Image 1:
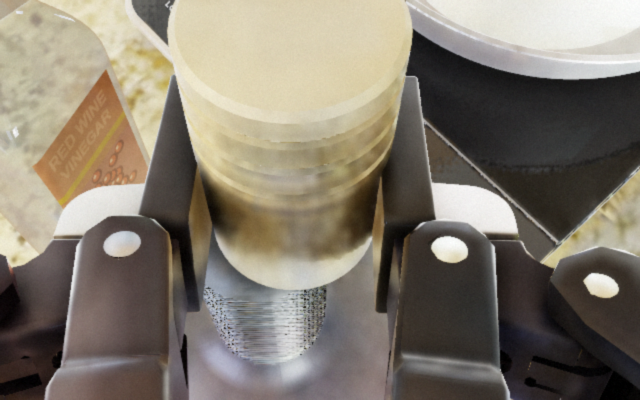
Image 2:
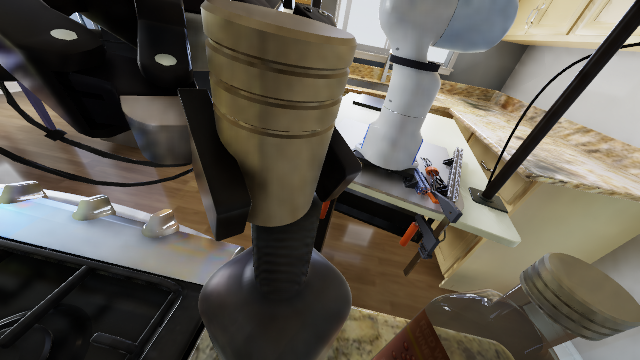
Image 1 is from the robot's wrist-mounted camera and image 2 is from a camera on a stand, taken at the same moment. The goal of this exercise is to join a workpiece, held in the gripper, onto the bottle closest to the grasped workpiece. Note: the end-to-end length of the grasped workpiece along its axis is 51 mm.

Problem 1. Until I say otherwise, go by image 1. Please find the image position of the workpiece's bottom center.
(294, 215)

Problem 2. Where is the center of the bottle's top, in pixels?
(256, 227)

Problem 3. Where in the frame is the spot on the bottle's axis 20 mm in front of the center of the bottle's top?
(249, 181)

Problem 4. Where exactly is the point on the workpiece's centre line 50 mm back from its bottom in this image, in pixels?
(290, 25)

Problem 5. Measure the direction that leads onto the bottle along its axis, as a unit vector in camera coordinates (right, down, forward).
[-0.02, 0.41, 0.91]

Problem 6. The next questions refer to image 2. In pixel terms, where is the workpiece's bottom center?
(271, 192)

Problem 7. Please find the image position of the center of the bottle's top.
(287, 194)

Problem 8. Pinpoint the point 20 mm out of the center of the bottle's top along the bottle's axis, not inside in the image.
(291, 149)

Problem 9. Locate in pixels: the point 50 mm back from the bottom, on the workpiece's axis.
(285, 24)

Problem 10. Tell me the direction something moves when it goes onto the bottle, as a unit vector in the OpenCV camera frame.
[-0.15, 0.80, 0.58]

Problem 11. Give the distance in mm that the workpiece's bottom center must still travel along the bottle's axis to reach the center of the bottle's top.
4.1 mm

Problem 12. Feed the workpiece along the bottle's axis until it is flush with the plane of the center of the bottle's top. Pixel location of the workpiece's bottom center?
(271, 200)

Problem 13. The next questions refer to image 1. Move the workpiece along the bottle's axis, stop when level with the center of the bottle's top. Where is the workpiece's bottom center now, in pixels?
(294, 224)

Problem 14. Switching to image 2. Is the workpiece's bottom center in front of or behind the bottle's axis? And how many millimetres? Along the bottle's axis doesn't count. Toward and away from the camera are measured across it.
in front, 4.1 mm

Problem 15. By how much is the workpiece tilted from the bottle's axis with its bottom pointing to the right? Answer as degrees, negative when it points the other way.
-2.7

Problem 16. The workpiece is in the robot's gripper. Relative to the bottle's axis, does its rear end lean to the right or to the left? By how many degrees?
right, 2.7°

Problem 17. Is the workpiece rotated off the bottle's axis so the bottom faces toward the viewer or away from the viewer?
away

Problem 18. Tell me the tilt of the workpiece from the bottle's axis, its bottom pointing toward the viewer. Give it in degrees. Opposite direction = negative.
-5.1

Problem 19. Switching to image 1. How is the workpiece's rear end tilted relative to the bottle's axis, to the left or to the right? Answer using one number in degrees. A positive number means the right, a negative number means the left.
0.7
